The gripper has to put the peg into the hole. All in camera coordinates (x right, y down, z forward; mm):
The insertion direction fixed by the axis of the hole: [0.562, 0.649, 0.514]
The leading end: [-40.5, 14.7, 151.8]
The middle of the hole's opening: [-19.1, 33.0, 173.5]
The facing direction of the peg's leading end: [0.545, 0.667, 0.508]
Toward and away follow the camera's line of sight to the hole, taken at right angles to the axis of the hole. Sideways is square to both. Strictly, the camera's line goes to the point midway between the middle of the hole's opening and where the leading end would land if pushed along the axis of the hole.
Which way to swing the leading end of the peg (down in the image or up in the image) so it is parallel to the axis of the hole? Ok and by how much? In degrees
Up, 1 deg
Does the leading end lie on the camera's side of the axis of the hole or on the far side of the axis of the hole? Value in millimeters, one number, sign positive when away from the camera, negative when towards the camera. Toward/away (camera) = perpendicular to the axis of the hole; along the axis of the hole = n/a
-3.0
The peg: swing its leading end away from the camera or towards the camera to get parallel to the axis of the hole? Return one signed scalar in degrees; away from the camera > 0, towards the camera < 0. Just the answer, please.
0
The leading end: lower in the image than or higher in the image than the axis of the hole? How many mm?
Lower, 5.2 mm
